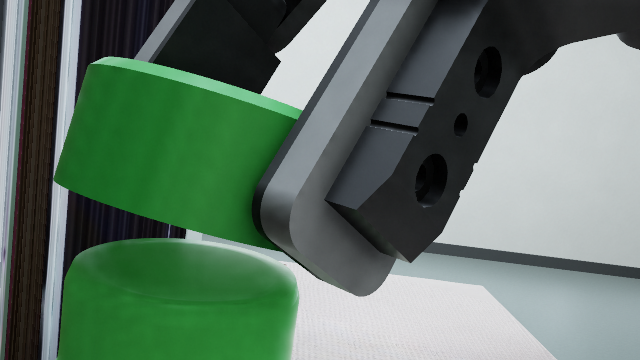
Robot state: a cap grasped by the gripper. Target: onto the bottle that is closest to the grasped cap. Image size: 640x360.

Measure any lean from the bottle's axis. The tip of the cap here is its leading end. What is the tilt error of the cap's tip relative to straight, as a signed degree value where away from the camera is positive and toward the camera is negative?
-8°
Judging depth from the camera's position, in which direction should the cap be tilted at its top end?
Toward the camera's position
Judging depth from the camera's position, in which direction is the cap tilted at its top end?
Away from the camera's position
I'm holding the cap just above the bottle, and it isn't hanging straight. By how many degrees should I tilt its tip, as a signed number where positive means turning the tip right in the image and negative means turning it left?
10°
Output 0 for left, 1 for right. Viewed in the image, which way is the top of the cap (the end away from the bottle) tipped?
1
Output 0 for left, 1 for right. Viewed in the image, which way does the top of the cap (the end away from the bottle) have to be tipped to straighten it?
0
